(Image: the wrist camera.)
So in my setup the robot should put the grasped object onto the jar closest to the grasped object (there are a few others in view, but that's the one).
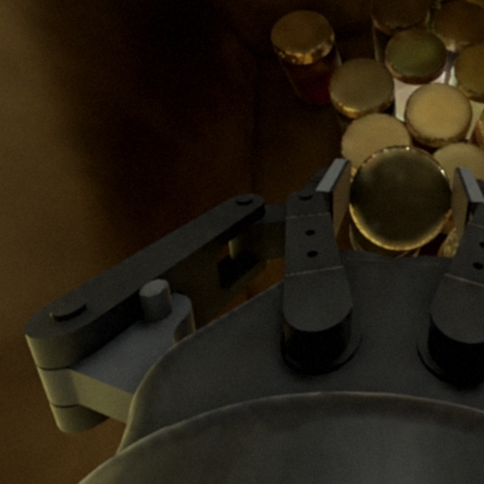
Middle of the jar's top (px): (385, 220)
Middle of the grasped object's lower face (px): (400, 195)
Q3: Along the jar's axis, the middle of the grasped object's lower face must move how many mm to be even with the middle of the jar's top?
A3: Can't tell exactly when looking along the axis: about 28 to 50 mm. A side view would help.
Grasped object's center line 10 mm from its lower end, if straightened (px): (400, 189)
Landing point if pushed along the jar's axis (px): (401, 215)
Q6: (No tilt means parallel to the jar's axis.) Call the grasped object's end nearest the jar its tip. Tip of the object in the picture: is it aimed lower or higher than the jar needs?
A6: higher
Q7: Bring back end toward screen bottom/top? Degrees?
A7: Toward screen top, 24°
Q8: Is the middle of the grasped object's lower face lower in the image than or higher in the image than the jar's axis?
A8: Higher
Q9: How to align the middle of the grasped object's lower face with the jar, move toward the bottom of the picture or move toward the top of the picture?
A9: Down
